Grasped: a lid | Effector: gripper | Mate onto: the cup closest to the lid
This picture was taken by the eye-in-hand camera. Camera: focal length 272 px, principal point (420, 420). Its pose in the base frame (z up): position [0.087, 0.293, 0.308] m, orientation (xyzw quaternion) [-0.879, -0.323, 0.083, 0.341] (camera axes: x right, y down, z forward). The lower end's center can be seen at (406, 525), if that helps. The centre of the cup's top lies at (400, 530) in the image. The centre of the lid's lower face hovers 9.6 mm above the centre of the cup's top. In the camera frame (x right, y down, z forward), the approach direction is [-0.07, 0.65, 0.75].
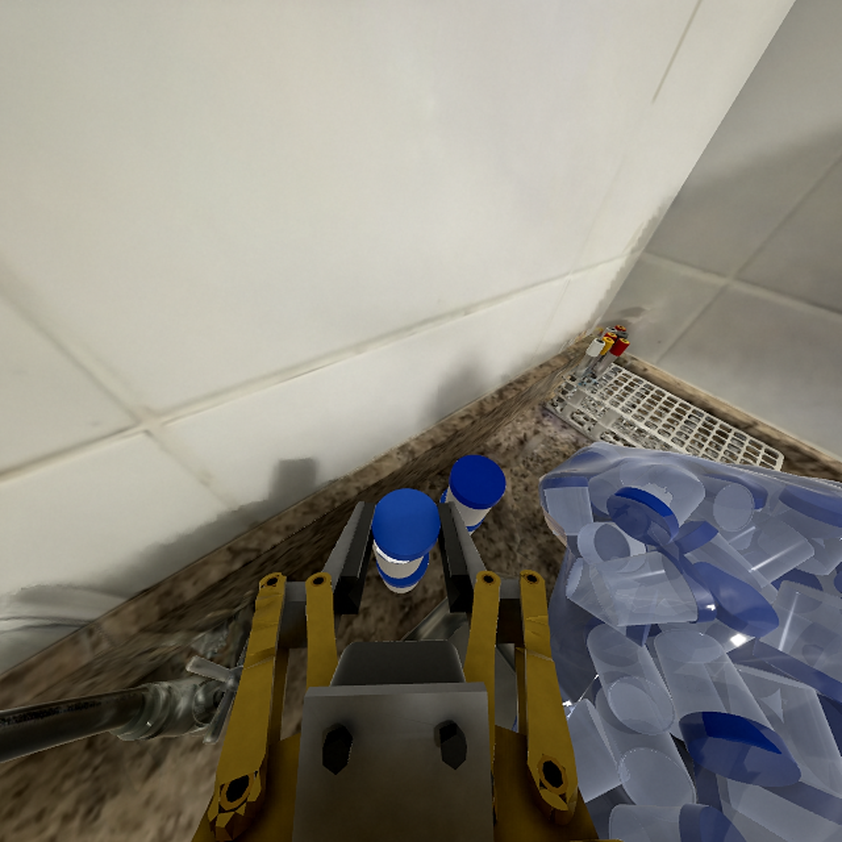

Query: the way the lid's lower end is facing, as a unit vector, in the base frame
[0.05, -0.03, -1.00]
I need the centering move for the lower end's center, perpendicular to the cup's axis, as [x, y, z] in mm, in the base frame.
[-2.4, -2.5, 0.0]
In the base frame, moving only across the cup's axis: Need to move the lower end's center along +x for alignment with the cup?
no
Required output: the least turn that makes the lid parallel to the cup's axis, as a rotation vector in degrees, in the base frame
[2, 3, 0]
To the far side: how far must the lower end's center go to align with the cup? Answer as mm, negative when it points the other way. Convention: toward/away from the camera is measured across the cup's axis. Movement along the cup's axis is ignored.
-0.6
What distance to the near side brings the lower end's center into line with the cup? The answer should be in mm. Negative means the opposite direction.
0.6
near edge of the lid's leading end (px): (403, 561)
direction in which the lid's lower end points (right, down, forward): [-0.05, 0.70, 0.72]
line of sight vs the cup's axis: 19°
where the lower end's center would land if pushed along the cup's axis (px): (405, 530)
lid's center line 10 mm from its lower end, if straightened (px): (406, 519)
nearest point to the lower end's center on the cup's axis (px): (401, 525)
